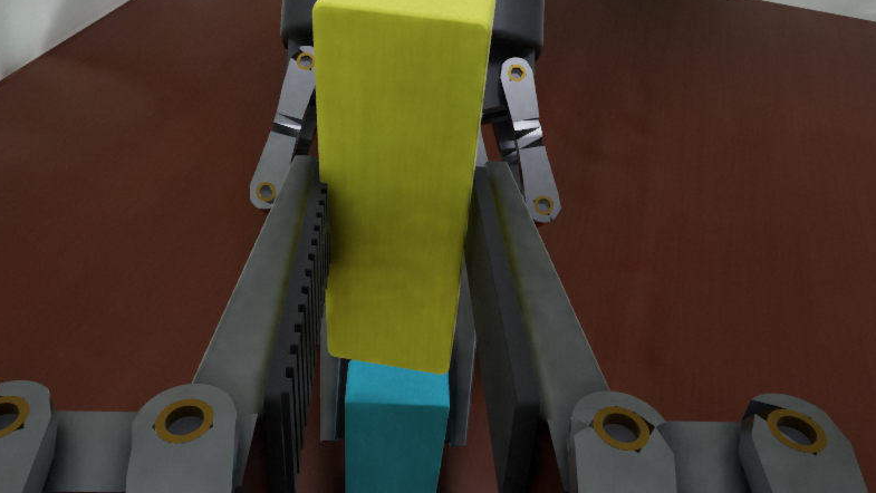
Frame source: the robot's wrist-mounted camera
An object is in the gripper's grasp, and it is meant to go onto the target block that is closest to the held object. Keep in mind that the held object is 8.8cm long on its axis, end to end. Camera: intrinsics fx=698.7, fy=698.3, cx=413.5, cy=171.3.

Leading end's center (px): [392, 344]
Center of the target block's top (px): [397, 381]
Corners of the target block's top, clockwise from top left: [348, 357], [447, 360], [449, 406], [344, 402]
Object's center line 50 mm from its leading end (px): [399, 180]
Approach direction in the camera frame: [-0.06, 0.78, 0.63]
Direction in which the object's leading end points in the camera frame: [-0.05, 0.79, 0.61]
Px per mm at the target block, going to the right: 3.6
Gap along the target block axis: 29 mm
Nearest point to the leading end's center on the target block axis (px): [402, 313]
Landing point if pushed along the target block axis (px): [388, 411]
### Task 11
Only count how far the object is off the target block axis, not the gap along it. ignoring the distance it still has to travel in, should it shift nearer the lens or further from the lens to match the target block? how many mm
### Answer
further from the lens, 10 mm
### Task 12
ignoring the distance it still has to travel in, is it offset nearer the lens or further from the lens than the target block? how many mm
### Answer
nearer the lens, 10 mm
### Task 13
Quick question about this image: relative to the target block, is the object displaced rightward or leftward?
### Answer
It's displaced leftward.
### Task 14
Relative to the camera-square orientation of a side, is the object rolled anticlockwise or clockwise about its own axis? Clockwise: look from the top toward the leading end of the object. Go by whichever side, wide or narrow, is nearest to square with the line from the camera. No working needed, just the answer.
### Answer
Clockwise
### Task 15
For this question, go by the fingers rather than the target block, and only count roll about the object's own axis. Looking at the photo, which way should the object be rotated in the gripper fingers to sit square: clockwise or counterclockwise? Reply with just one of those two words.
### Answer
counterclockwise
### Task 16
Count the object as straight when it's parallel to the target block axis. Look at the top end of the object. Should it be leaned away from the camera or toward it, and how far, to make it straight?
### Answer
Toward the camera, 2 degrees
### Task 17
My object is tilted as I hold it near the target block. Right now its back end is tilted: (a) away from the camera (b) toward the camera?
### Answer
a
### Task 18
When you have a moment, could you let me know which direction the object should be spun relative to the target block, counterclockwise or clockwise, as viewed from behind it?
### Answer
Counterclockwise
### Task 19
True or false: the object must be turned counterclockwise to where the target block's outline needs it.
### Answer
True
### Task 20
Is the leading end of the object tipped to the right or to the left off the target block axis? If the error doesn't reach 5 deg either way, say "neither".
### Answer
neither
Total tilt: 2 deg
